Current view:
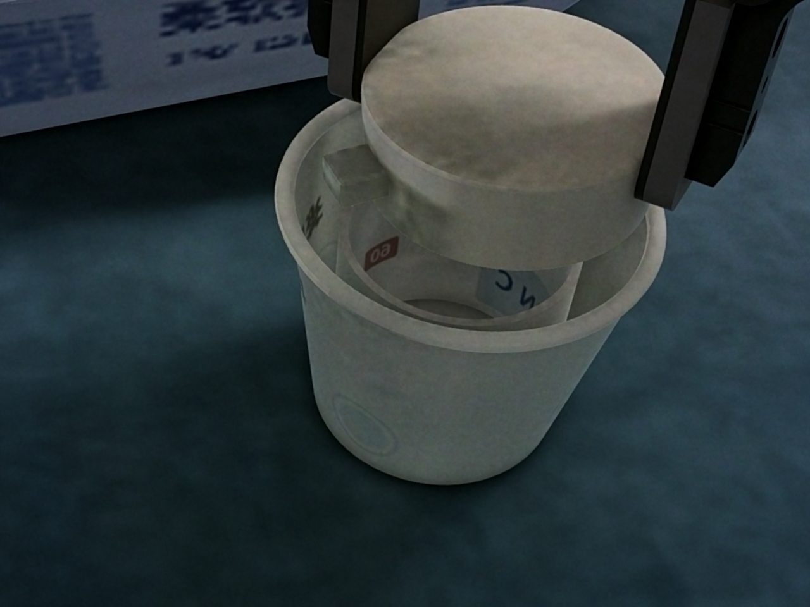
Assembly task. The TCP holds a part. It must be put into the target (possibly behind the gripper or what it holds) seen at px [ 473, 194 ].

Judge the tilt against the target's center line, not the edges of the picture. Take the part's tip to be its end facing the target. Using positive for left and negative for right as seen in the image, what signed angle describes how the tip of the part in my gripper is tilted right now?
-4°
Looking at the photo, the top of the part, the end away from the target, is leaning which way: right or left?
left
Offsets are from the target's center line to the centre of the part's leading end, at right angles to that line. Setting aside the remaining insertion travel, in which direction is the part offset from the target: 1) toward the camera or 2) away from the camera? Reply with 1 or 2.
2
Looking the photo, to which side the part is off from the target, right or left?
Right
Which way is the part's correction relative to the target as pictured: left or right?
Left
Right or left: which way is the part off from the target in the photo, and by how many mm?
Right, 5.5 mm
